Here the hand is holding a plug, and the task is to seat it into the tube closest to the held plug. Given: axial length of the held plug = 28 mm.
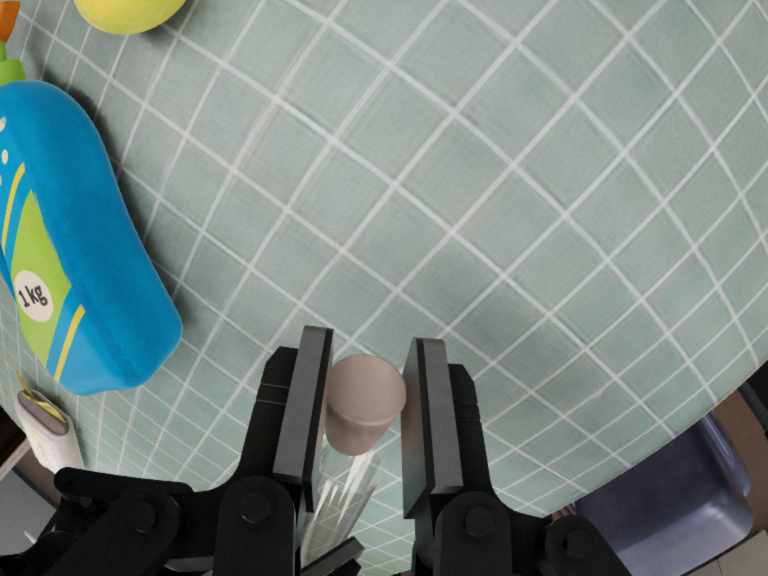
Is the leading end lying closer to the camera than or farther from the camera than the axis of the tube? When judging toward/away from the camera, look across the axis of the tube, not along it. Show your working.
Leading end at (351, 432), tube at (351, 463)
Gap along the axis ≈ 4.8 mm
Pushed straight in, it lands at (348, 441)
Its miss has a component of 19.3 px farther from the camera
Scale that way ≈ 2.67 px/mm
Offset = 19.3 / 2.67 = 7.2 mm
=> Farther
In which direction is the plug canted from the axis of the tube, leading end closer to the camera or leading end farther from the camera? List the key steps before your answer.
If it were straight, the plug would be seen about 39° from end-on
It's seen about 24° from end-on
Its rear end leans 39 - 24 = 15° closer to the camera, so its leading end points farther from the camera
=> Farther
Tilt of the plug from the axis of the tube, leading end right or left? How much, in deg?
0°
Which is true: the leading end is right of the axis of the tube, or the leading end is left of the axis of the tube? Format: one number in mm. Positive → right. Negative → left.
-3.3
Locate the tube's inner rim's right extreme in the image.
(378, 473)
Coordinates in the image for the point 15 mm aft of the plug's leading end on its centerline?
(359, 410)
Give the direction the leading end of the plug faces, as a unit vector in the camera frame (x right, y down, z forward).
[-0.20, 0.69, 0.69]
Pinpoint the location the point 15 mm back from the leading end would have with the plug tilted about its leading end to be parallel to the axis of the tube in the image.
(363, 399)
